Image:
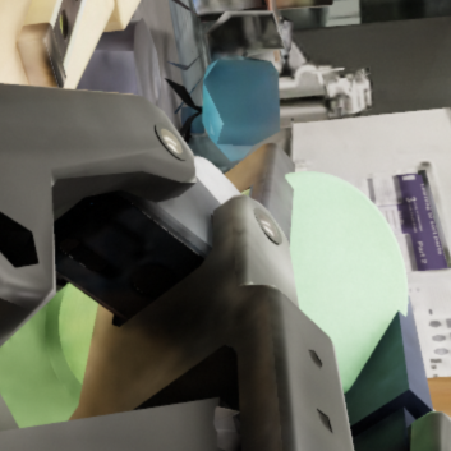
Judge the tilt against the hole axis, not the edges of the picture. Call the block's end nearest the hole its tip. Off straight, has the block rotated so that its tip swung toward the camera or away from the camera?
Away from the camera
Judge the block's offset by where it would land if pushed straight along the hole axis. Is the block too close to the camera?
Yes.
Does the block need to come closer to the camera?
No.
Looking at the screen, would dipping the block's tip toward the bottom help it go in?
No
